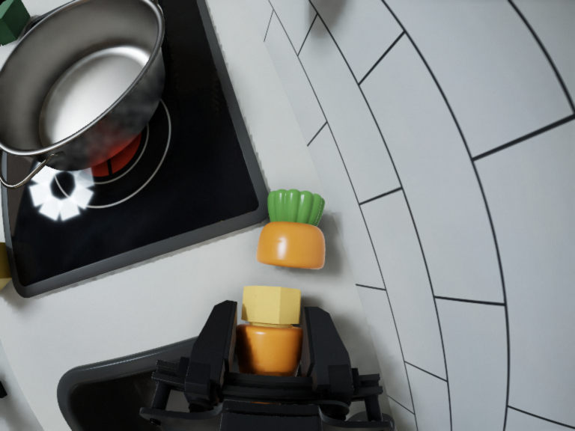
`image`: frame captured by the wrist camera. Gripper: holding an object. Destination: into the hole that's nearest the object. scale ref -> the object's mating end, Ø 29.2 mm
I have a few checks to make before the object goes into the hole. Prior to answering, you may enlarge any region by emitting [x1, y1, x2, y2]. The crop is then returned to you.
[180, 230, 360, 410]
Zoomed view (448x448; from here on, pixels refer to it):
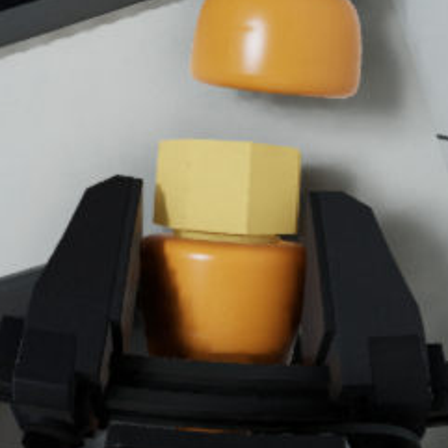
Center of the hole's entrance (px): (272, 90)
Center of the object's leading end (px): (231, 147)
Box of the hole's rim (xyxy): [202, 82, 344, 97]
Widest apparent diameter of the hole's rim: 143 px
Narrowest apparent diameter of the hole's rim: 5 px
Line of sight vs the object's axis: 85°
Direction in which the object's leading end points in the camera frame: [0.05, -0.93, 0.36]
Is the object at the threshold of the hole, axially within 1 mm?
No
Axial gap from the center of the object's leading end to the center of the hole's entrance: 13.2 mm
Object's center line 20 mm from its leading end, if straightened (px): (223, 236)
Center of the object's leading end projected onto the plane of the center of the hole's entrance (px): (238, 87)
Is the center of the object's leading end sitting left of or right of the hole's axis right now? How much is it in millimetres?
Left, 7.5 mm
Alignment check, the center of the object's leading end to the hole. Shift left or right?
Right
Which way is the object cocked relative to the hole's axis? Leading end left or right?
Left
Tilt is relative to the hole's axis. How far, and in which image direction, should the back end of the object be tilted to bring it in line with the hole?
2° to the left
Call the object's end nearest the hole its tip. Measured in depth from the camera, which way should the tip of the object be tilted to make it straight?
Toward the camera
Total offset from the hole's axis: 7.5 mm
